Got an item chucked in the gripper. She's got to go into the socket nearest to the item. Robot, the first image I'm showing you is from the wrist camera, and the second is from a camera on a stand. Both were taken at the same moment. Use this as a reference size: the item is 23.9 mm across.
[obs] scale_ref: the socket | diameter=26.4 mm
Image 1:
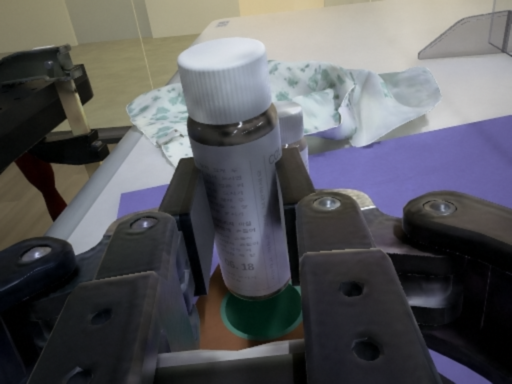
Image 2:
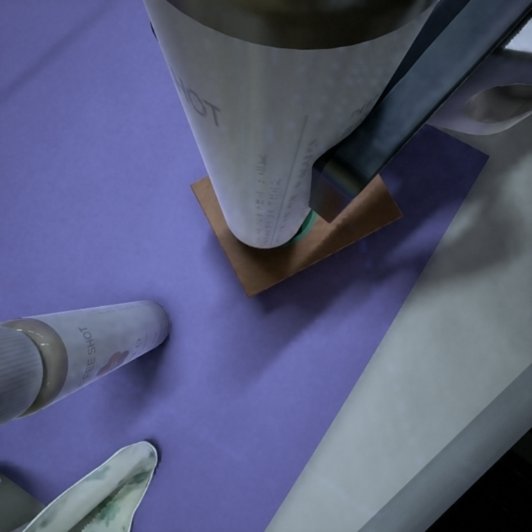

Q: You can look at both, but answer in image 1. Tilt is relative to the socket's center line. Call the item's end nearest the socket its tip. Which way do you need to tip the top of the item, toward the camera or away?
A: away
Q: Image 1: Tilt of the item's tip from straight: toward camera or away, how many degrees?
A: Away, 6°
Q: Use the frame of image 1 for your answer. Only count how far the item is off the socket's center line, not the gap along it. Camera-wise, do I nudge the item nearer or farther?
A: nearer
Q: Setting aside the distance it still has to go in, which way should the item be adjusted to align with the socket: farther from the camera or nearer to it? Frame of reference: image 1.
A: Nearer
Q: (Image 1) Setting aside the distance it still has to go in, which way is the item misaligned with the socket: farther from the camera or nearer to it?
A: Farther
